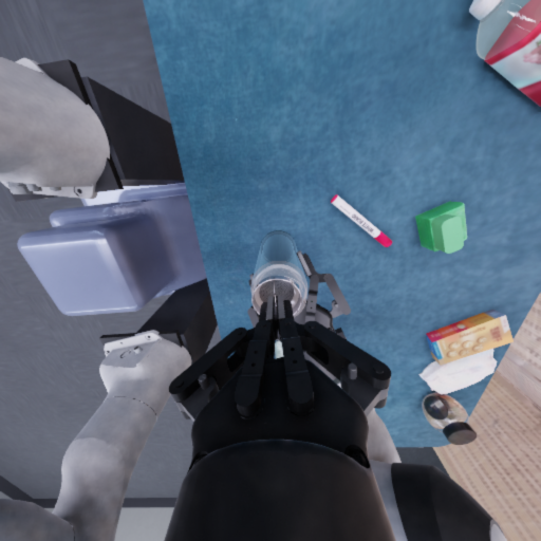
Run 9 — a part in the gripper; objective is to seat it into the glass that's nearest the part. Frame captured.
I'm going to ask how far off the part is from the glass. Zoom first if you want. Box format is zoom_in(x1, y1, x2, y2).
zoom_in(210, 230, 330, 350)
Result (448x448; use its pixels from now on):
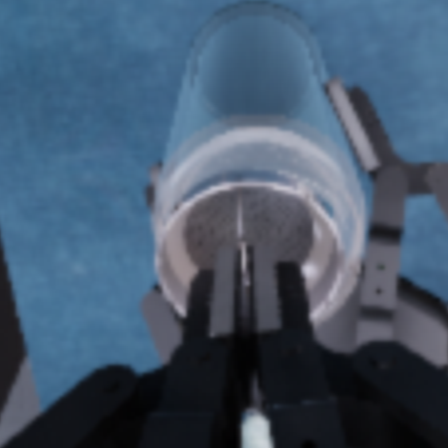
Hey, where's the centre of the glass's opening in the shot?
[259, 259]
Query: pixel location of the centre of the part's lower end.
[249, 235]
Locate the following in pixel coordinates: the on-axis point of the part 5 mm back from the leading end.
[249, 245]
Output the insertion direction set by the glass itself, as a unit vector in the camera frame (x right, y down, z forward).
[0.03, -0.41, 0.91]
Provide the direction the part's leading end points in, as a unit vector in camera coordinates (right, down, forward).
[0.01, -0.44, 0.90]
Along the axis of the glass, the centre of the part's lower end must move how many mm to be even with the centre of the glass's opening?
5.6 mm
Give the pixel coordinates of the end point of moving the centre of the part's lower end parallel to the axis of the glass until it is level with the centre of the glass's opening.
[248, 225]
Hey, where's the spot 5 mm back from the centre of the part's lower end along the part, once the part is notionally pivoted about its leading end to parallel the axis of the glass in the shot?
[249, 244]
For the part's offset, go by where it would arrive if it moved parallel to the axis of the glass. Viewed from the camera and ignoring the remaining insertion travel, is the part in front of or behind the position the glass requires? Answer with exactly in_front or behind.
in_front
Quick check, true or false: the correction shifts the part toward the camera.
False
